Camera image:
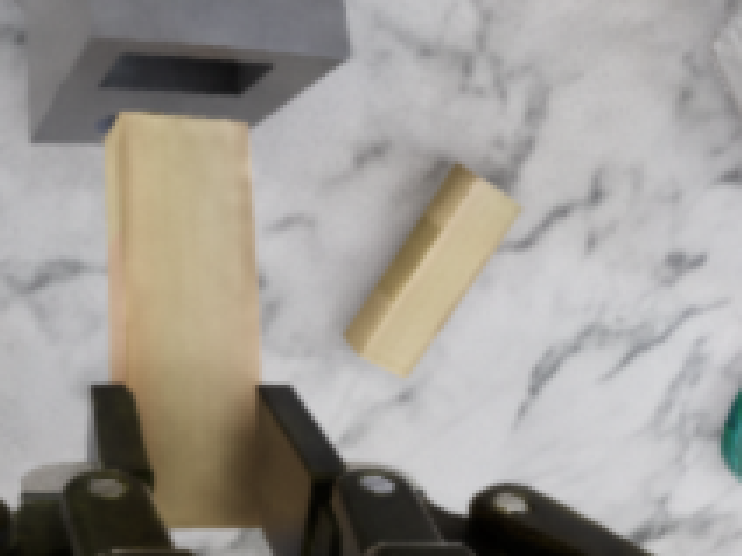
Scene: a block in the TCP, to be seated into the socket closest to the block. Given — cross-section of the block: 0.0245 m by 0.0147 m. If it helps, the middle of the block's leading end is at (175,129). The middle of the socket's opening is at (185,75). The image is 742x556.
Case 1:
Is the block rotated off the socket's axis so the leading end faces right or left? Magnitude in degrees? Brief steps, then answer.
Leading end at (175,129)
50 mm back along its center line: (185,393)
If it were straight, that would be at (186,394)
The difference has a component of 1.7 px left
At about 5.51 px/mm, that's 1.7 / 5.51 = 0.3 mm
Its tail end leans asin(0.3 / 50) = 0° that way
=> 0°

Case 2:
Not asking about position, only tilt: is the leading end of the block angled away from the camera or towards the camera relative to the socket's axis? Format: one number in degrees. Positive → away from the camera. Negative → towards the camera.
+6

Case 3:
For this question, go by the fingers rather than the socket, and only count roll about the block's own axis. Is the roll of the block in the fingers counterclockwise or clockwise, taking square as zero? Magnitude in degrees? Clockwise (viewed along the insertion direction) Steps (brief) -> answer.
Across its leading end, its midline runs from (111,125) to (237,135)
Square in the fingers, that would run from (110,128) to (239,132)
So it's rolled about 7° clockwise
=> 7° clockwise

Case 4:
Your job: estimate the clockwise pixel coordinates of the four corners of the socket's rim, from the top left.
(121,53), (277,64), (239,96), (97,88)

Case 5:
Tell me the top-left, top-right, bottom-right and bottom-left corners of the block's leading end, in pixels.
(120,110), (250,121), (224,148), (103,139)

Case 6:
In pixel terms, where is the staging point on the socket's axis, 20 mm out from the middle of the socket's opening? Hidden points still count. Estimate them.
(191,175)

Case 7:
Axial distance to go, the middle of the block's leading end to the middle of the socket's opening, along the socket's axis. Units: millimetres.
11.0 mm

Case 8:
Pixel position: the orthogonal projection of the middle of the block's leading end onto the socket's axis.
(188,129)

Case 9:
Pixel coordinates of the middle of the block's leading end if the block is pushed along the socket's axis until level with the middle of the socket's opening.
(172,75)
